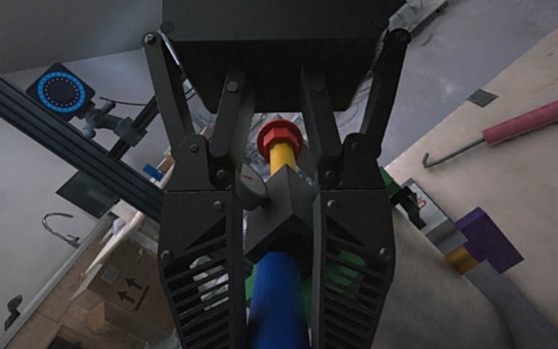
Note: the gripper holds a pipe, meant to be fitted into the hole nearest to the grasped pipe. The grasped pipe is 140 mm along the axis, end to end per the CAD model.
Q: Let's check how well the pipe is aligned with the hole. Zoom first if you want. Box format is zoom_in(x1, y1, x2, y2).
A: zoom_in(180, 149, 380, 349)
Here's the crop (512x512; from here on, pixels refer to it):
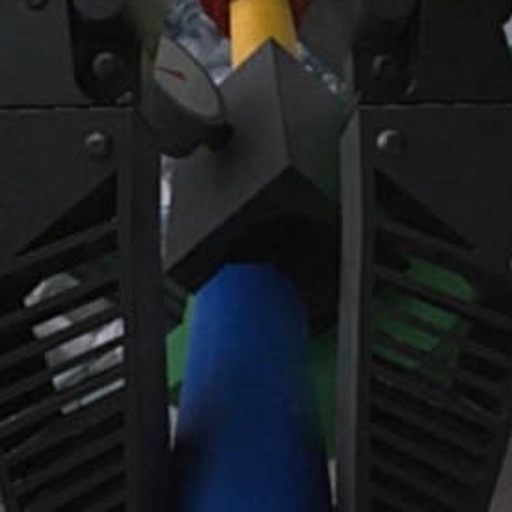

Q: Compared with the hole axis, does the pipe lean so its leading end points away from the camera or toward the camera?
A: Away

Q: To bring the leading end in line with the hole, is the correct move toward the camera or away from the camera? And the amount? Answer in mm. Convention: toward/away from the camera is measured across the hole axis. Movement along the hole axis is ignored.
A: Toward, 3.9 mm

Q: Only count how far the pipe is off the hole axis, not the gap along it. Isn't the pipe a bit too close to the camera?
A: No
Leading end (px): (250, 311)
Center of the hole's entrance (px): (287, 270)
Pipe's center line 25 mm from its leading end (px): (249, 378)
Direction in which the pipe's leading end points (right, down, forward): [0.00, -0.16, 0.99]
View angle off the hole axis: 41°
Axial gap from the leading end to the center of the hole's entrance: 7.1 mm
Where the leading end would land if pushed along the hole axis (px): (249, 287)
